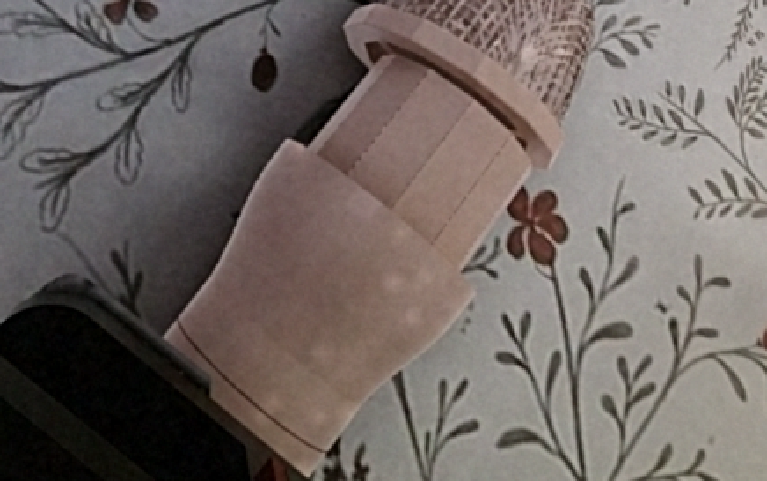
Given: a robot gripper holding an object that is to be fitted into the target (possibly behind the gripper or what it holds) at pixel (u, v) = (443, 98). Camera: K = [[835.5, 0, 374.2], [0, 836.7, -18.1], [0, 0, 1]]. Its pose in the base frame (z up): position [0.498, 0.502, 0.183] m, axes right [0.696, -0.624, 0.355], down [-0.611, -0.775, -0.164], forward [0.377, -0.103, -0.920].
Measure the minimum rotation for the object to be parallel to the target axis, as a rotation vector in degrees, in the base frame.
[0, 1, 4]
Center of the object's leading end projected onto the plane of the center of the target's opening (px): [461, 103]
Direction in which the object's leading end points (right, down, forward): [0.62, -0.73, 0.29]

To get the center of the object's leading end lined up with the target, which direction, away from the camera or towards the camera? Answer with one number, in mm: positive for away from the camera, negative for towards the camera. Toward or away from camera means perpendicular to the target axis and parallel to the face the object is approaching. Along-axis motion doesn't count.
5.0
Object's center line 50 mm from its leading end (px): [293, 328]
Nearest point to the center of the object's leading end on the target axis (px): [437, 108]

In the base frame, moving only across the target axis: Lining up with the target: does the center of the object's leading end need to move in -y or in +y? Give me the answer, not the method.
+y

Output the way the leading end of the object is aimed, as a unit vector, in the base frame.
[0.99, 0.15, 0.07]

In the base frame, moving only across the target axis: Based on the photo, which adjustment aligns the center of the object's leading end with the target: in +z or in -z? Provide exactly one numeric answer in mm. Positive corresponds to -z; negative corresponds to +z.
6.0

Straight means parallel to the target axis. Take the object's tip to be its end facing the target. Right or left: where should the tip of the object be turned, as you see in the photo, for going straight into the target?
left

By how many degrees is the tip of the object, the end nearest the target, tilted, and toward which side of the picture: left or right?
4° to the right
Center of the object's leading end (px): [454, 114]

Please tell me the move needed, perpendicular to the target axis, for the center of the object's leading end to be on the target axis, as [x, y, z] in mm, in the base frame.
[0.0, 1.6, -6.0]

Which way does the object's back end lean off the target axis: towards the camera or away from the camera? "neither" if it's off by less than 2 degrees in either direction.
neither
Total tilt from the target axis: 4 degrees
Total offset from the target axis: 6.2 mm
